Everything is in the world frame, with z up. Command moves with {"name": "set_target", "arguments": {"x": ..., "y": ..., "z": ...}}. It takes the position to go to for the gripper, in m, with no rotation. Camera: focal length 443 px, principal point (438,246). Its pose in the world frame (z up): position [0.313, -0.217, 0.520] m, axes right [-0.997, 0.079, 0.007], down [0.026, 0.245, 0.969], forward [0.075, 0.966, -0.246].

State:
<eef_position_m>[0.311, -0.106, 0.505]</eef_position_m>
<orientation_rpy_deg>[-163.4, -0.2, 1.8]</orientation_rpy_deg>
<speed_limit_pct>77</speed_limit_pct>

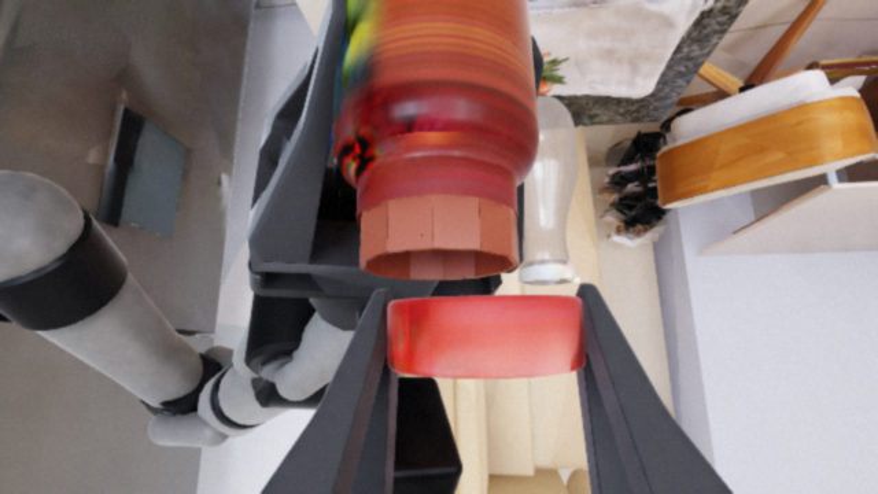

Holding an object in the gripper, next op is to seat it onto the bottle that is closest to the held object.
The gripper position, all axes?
[0.311, -0.106, 0.505]
